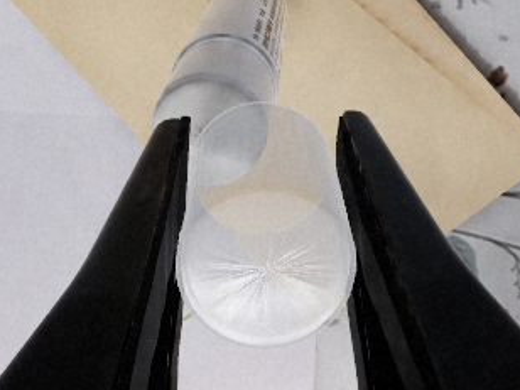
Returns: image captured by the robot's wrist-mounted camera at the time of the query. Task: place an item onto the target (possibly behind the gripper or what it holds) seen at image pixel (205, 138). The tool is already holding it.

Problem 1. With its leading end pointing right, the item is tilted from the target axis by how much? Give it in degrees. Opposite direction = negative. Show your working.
Leading end at (261, 169)
20 mm back along its center line: (265, 245)
If it were straight, that would be at (249, 247)
The difference has a component of 14.8 px right
At about 6.86 px/mm, that's 14.8 / 6.86 = 2.2 mm
Its back end leans asin(2.2 / 20) = 6° that way, so its leading end points left
Final answer: -6
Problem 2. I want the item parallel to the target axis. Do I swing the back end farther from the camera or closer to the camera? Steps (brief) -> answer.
Leading end at (261, 169)
20 mm back along its center line: (265, 245)
If it were straight, that would be at (249, 247)
The difference has a component of 4.9 px closer to the camera
At about 6.13 px/mm, that's 4.9 / 6.13 = 0.8 mm
Its back end leans asin(0.8 / 20) = 2° that way, so its leading end points farther from the camera
Final answer: Farther
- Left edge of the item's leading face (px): (190, 154)
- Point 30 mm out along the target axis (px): (168, 248)
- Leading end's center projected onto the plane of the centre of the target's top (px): (264, 149)
